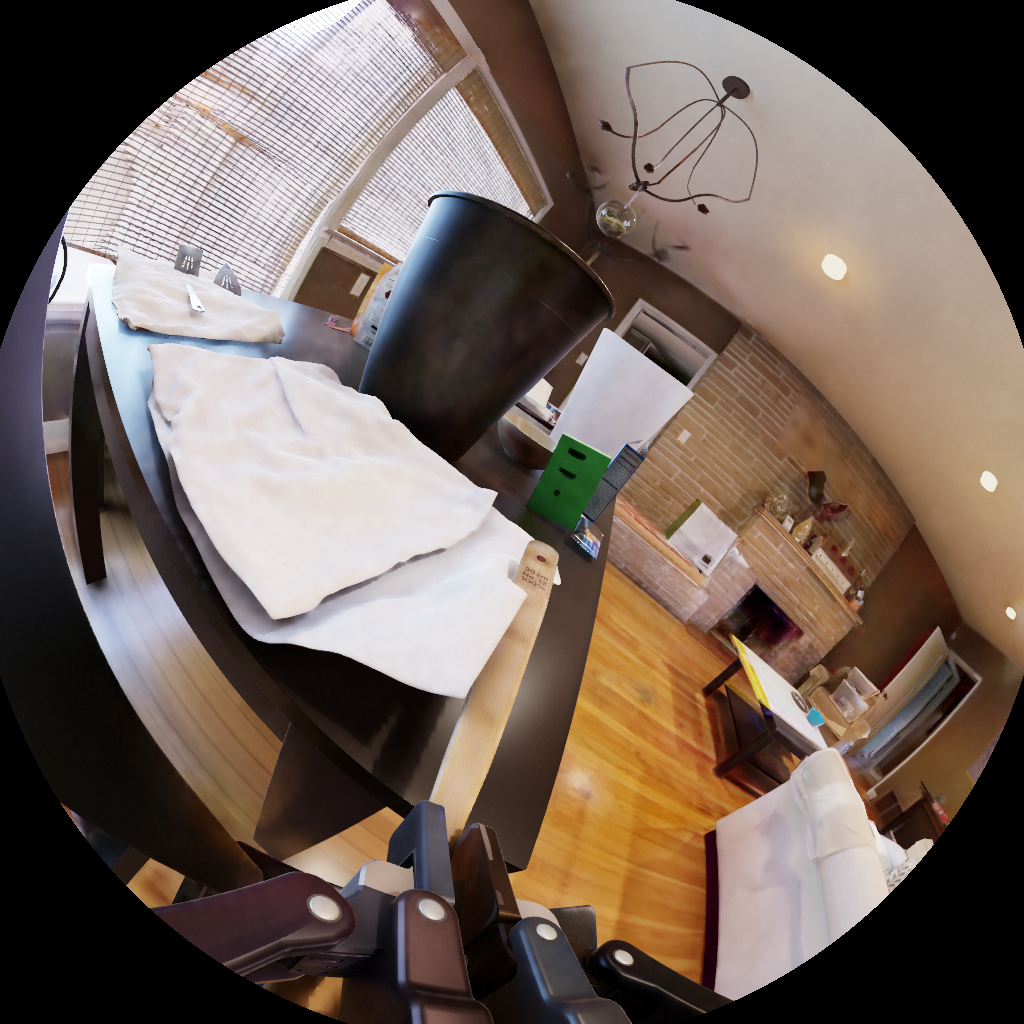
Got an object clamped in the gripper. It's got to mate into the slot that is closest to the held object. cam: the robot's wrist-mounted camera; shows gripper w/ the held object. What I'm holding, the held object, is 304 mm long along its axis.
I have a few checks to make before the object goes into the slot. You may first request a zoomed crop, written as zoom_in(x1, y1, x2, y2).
zoom_in(440, 450, 650, 660)
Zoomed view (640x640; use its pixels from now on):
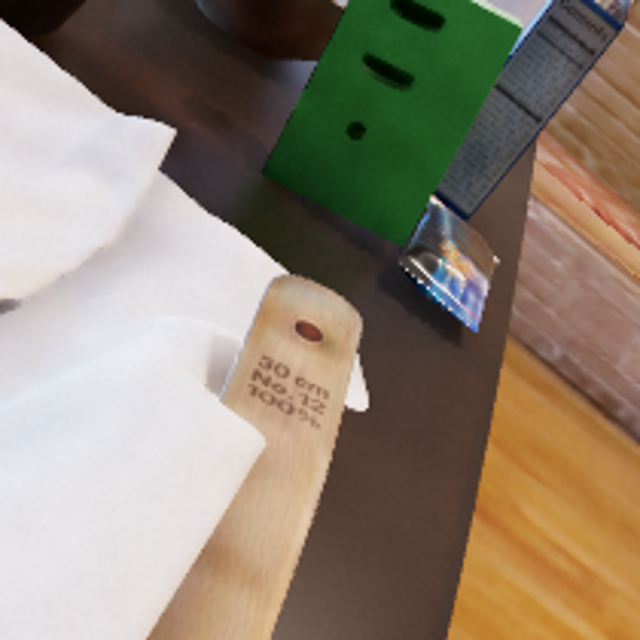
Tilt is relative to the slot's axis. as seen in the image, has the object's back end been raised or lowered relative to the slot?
it's been lowered.
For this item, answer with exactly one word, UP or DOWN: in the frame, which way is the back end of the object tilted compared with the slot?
DOWN
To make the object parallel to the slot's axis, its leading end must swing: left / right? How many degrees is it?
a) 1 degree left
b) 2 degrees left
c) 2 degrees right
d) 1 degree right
b
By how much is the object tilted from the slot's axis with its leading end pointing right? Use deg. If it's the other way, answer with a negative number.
2
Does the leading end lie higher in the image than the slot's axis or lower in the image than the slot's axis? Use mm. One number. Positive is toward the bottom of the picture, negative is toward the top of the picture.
5.2
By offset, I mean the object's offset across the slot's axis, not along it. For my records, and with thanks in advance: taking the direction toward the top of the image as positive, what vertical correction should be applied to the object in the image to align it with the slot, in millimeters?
+5.2 mm
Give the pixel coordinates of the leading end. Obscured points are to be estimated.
(315, 297)
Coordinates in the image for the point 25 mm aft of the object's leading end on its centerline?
(296, 355)
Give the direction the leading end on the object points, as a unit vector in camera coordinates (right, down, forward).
[0.22, -0.38, 0.90]
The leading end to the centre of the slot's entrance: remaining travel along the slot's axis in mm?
Unclear when looking along the axis: probably 230 to 279 mm. A side view would help.
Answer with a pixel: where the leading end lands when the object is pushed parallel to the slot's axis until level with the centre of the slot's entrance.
(383, 85)
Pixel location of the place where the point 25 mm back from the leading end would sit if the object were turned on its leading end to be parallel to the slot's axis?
(300, 343)
